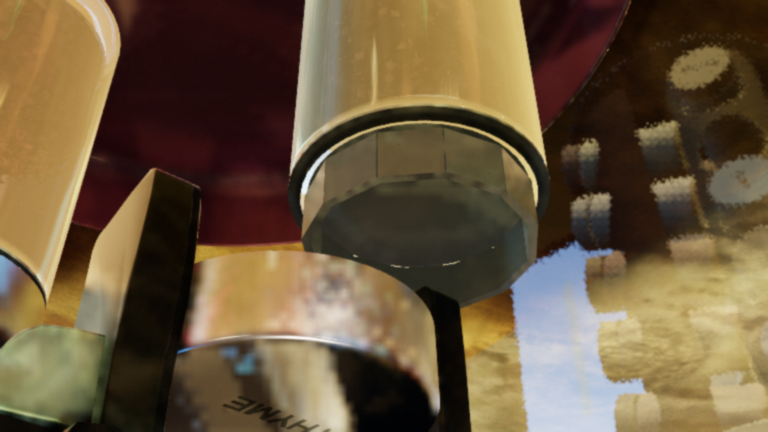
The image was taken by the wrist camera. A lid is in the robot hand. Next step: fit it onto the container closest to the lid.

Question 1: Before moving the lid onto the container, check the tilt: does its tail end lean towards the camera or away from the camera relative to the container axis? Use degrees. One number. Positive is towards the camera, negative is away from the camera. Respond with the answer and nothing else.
-1
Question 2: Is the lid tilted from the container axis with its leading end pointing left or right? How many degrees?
1 degree left
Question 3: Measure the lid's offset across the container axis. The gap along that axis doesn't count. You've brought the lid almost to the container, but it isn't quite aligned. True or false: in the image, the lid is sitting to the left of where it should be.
True
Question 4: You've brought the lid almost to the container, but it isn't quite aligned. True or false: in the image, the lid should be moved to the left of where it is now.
False
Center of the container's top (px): [420, 250]
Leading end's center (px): [286, 336]
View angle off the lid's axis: 60 degrees
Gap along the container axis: 15.7 mm
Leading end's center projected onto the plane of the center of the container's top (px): [293, 249]
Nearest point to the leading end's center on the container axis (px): [424, 337]
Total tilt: 1 degree
